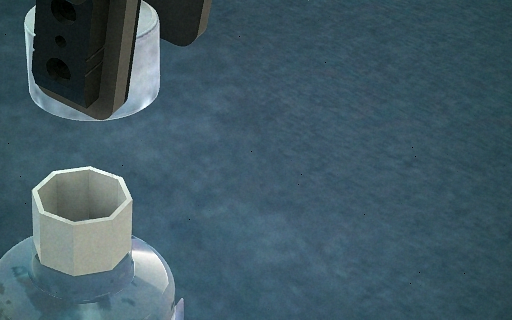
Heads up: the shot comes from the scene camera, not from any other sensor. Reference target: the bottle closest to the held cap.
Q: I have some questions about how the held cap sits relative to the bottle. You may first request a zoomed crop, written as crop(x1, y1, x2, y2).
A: crop(0, 10, 260, 270)
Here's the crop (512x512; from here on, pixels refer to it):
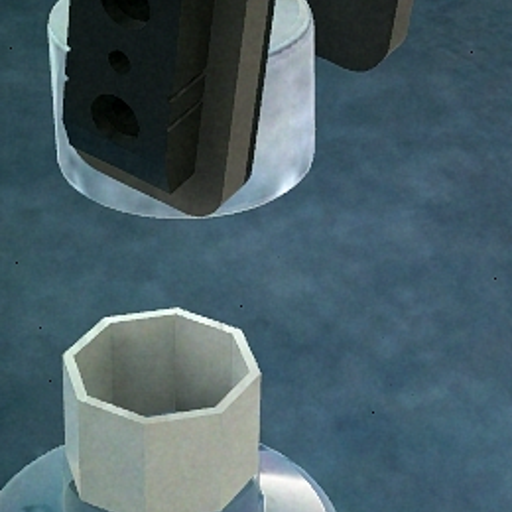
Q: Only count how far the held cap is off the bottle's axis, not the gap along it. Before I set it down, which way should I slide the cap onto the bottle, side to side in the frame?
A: Left
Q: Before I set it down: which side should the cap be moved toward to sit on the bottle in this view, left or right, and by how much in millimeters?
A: Left, 3 millimeters
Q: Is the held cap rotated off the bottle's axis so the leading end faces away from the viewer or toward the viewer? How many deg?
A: toward, 3.6 degrees
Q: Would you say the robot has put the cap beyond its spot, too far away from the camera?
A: No
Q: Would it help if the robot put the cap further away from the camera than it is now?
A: Yes
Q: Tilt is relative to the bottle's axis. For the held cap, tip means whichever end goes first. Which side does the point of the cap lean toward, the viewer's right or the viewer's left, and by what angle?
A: The viewer's right, 2.6°
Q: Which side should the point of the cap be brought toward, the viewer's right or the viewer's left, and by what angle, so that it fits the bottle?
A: The viewer's left, 2.6°
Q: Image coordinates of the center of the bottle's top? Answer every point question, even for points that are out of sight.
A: (162, 362)
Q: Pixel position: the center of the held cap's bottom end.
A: (187, 161)
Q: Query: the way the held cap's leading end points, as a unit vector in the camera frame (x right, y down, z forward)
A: [-0.04, 0.85, 0.52]
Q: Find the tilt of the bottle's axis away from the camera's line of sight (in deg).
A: 53.1 degrees
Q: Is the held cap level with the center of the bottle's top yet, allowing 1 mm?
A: no
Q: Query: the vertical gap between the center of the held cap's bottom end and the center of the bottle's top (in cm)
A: 3.4 cm
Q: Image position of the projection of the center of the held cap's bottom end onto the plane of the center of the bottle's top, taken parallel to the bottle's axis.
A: (184, 369)
